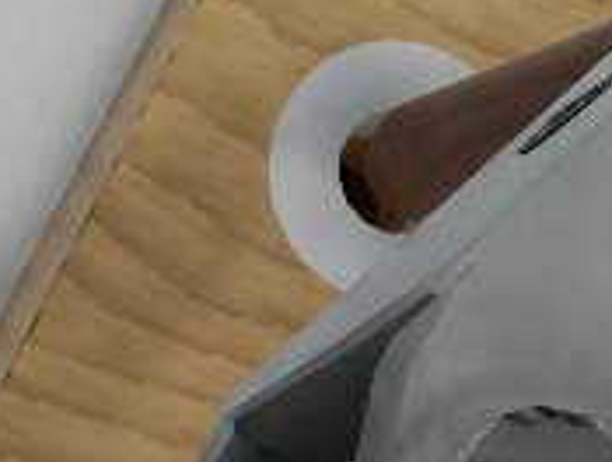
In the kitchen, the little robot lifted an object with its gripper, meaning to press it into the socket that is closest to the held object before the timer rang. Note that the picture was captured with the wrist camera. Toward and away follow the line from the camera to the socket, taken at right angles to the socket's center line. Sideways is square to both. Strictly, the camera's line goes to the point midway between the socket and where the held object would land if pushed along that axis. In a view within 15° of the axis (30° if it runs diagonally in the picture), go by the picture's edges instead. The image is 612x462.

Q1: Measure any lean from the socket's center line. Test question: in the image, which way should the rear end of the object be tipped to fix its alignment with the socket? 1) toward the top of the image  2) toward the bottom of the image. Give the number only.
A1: 1
